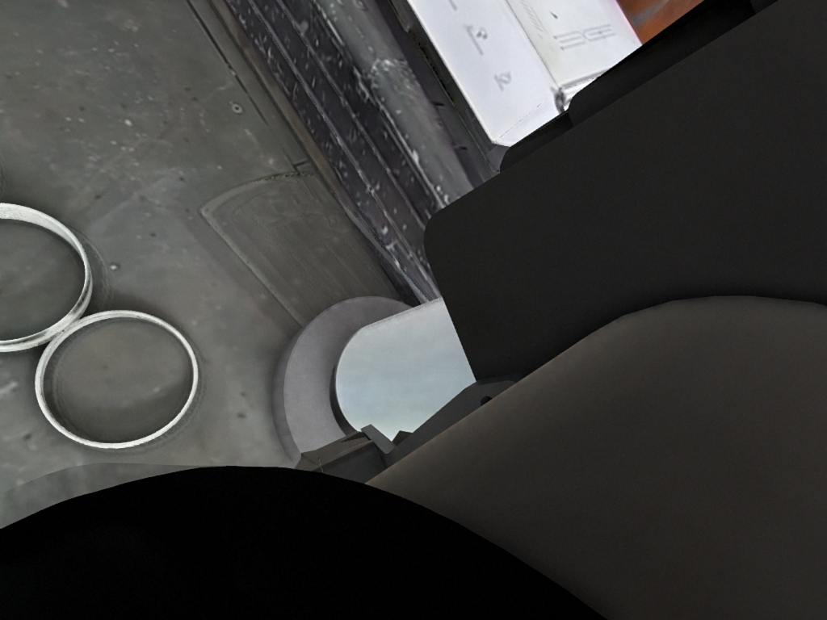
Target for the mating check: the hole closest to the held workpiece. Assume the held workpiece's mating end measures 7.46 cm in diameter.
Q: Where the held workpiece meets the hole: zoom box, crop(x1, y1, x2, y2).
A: crop(240, 260, 490, 510)
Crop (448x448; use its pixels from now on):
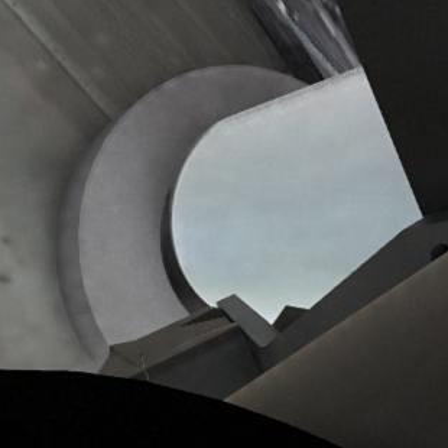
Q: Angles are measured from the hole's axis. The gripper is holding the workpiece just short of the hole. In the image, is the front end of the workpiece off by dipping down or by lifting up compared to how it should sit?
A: up
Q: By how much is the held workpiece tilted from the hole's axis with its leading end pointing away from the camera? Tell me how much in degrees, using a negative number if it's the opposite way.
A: -0.4
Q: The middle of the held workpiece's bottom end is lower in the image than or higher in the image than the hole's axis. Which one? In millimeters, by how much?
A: 6.6 mm higher
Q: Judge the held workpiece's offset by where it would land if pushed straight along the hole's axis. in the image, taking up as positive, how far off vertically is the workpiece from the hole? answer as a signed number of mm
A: +6.6 mm
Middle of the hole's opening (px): (258, 236)
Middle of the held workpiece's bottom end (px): (264, 215)
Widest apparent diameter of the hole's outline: 211 px
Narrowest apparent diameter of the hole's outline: 185 px
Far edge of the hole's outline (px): (341, 208)
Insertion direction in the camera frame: [-0.49, 0.27, 0.83]
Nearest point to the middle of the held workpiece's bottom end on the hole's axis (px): (268, 233)
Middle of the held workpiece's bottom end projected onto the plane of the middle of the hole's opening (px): (254, 218)
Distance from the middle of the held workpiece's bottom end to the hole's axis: 6.6 mm
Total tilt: 4.7°
